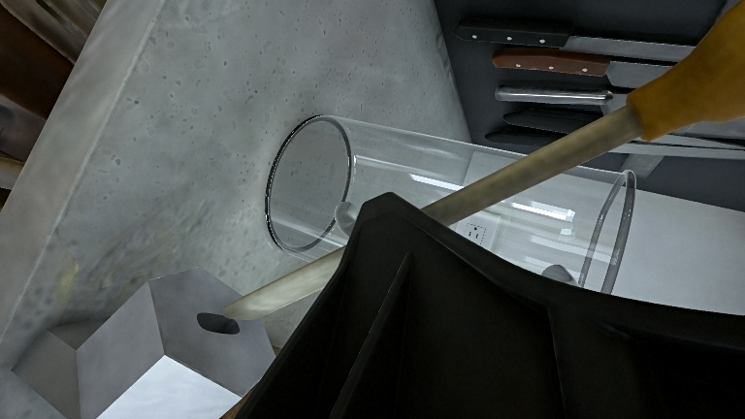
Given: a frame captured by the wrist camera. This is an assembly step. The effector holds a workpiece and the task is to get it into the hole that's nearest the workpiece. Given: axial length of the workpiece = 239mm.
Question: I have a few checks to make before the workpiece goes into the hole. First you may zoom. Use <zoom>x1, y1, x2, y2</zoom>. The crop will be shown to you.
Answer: <zoom>160, 170, 380, 390</zoom>
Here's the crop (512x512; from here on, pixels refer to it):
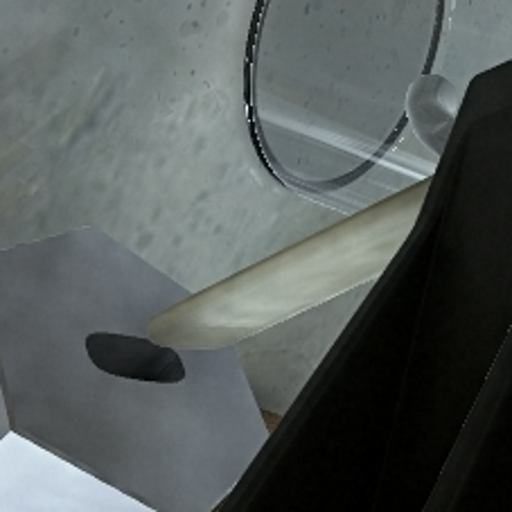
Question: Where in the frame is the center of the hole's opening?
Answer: [137, 358]
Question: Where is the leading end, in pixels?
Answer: [182, 335]
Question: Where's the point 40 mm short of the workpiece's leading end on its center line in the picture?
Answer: [343, 257]
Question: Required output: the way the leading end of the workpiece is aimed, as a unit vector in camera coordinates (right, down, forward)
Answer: [-0.78, 0.43, 0.46]
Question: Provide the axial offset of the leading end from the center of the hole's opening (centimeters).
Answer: 0.75 cm
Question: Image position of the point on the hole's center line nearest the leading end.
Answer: [167, 330]
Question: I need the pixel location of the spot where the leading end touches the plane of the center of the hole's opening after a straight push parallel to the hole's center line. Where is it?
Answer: [153, 362]
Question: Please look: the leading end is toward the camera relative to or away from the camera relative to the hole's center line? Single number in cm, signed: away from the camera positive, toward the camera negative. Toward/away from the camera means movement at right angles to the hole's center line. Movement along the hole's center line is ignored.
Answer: 0.23
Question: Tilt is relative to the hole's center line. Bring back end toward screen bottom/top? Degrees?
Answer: Toward screen top, 11°
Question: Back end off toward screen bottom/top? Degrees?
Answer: Toward screen bottom, 11°
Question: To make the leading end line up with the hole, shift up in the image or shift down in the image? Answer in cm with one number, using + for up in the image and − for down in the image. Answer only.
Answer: 0.24
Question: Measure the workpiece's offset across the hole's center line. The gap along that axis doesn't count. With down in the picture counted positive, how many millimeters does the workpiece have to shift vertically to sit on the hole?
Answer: -2.4 mm
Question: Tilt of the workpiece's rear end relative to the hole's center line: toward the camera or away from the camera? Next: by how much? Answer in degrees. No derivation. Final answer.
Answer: toward, 21°
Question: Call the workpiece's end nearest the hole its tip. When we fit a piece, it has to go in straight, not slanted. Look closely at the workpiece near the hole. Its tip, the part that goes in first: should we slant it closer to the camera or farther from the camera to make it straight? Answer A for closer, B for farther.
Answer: A
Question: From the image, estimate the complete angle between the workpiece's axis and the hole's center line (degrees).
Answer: 24°
